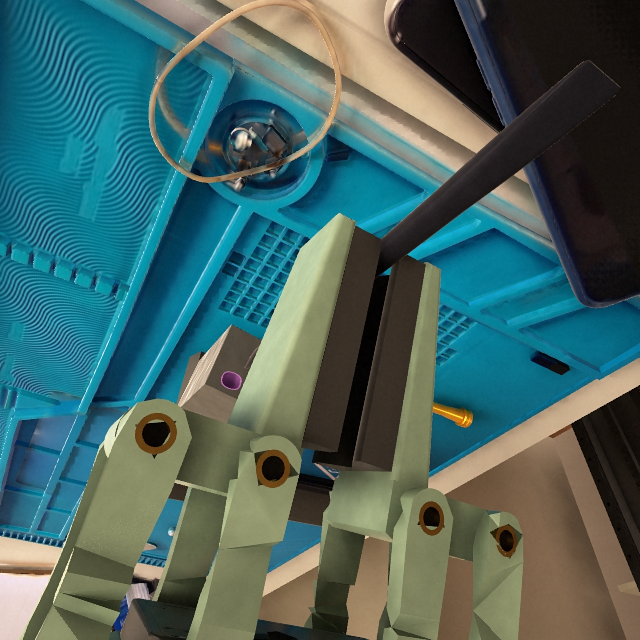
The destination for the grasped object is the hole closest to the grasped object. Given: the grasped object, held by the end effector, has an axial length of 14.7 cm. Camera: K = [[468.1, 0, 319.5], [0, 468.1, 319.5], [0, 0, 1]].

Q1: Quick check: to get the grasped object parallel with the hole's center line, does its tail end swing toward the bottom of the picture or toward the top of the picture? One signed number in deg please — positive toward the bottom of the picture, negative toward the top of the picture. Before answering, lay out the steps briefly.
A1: Leading end at [245, 368]
50 mm back along its center line: [302, 321]
If it were straight, that would be at [303, 318]
The difference has a component of 3.0 px toward the bottom of the picture
At about 2.88 px/mm, that's 3.0 / 2.88 = 1.0 mm
Its tail end leans asin(1.0 / 50) = 1° that way, so its leading end points toward the top of the picture
Answer: -1
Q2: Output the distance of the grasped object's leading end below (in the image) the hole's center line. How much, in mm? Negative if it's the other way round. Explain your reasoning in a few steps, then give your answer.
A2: Leading end at [245, 368], hole at [231, 380]
Gap along the axis ≈ 31.3 mm
Pushed straight in, it lands at [219, 390]
Its miss has a component of 11.3 px toward the bottom of the picture
Scale that way ≈ 2.13 px/mm
Offset = 11.3 / 2.13 = 5.3 mm
Answer: 5.3
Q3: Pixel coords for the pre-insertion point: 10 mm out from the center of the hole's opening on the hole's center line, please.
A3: [239, 374]
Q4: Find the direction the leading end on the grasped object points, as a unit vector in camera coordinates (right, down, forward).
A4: [-0.48, 0.37, 0.79]
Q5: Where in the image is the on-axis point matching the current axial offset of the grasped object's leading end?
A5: [257, 358]
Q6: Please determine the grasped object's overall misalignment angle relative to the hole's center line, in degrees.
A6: 1
